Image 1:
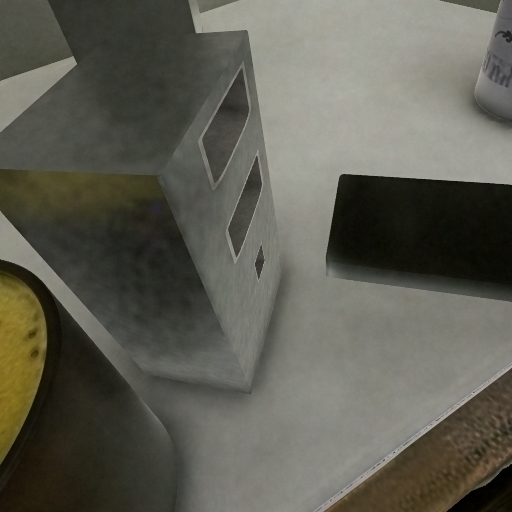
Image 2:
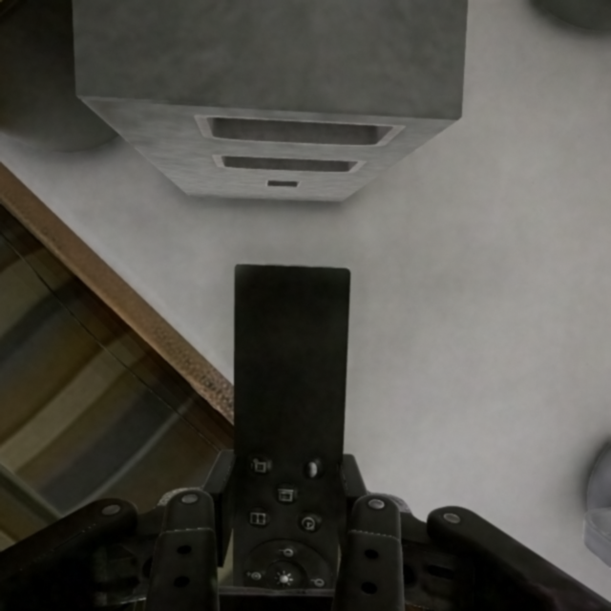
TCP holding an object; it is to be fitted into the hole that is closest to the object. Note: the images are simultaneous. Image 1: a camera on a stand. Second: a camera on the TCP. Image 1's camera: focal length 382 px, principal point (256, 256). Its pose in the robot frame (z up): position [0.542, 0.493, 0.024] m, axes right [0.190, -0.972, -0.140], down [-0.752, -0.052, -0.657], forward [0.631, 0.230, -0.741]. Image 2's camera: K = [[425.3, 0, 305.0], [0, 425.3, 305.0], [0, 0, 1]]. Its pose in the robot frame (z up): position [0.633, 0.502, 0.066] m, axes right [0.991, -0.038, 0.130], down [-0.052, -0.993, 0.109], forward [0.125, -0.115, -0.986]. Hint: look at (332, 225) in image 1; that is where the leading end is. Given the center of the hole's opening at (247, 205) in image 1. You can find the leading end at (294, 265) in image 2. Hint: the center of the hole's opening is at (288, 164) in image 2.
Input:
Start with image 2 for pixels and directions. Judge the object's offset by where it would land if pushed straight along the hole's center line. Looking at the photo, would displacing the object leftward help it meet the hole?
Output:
Yes
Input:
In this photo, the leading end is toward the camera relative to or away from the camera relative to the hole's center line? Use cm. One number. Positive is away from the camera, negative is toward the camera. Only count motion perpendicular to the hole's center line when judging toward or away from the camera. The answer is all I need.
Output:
1.07
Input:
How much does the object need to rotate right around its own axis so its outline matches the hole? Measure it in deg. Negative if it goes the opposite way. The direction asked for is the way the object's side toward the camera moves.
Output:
11
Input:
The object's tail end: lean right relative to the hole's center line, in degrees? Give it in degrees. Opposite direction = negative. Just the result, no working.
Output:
-1
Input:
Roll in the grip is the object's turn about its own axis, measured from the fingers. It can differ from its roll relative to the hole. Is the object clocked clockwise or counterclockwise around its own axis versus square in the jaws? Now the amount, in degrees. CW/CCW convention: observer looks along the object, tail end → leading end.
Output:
counterclockwise, 6°
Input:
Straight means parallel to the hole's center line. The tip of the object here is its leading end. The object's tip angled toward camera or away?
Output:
toward
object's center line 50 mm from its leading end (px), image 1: (476, 240)
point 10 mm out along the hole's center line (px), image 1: (273, 207)
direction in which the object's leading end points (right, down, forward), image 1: [-0.96, -0.13, 0.24]
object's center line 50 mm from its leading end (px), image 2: (290, 403)
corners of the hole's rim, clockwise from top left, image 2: (220, 155), (358, 161), (347, 172), (225, 167)
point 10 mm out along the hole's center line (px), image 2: (288, 197)
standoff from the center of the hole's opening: 3.13 cm
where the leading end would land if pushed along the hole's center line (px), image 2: (295, 172)
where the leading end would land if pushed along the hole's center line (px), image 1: (253, 219)
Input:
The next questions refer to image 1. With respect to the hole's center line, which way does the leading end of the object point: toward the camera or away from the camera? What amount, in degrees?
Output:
toward, 1°
